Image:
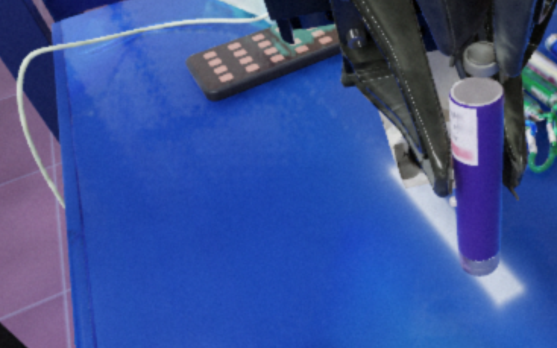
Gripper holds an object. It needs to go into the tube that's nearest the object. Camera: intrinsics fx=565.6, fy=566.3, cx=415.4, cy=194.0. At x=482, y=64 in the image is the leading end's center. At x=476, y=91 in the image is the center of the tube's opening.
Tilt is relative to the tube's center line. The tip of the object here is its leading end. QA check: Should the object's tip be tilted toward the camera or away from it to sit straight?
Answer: The tip should be tilted 14° toward the camera.
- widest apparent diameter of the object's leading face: 39 px
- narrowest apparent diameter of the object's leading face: 28 px
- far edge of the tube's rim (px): x=476, y=78
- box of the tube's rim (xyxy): [453, 78, 499, 104]
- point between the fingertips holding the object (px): x=489, y=51
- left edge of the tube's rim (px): x=453, y=92
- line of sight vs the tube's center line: 56°
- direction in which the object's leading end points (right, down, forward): [0.09, 0.54, 0.84]
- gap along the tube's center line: 6 mm
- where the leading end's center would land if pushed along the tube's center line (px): x=483, y=88
